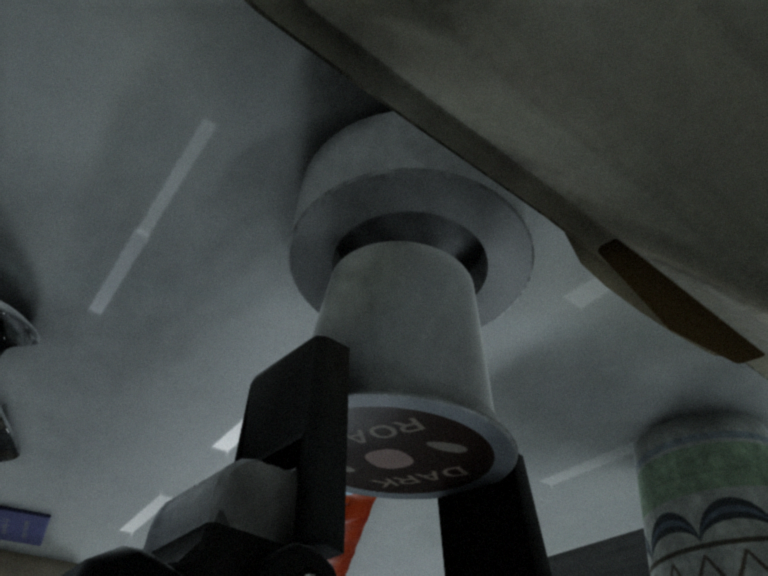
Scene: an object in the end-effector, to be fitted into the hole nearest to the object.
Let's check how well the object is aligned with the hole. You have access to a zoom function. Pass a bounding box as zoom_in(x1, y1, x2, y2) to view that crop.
zoom_in(190, 110, 590, 510)
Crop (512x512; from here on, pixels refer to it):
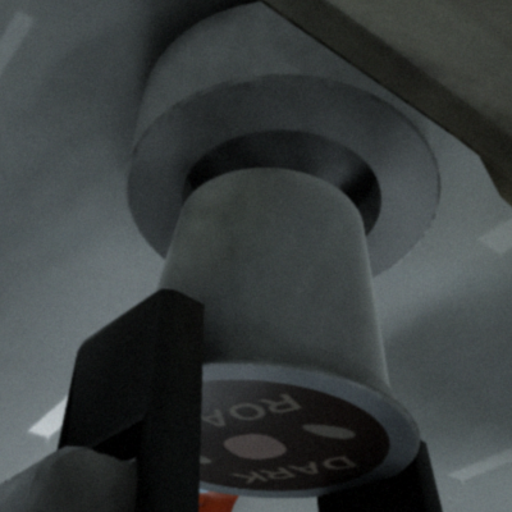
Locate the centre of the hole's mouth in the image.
(281, 206)
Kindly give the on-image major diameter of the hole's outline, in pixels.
199 px
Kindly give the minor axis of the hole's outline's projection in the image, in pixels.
138 px
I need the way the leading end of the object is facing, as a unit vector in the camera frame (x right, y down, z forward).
[0.07, -0.76, 0.64]
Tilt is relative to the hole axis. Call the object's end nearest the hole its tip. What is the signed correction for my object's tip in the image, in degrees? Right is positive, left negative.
-2°
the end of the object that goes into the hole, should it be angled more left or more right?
left
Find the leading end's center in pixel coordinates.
(270, 231)
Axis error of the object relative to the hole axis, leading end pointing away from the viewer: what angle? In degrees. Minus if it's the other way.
-2
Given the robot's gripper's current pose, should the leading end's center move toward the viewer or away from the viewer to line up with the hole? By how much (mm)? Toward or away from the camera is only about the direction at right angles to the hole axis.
Toward, 3.2 mm
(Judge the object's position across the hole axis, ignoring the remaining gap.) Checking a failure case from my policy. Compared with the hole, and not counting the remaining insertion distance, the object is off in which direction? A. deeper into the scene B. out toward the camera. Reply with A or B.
A
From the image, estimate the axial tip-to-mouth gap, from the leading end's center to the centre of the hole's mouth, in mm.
4.0 mm
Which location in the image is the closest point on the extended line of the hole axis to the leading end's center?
(280, 220)
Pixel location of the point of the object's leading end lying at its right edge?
(363, 235)
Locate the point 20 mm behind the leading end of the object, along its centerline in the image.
(264, 315)
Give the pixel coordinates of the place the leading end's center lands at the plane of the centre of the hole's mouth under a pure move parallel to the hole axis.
(271, 216)
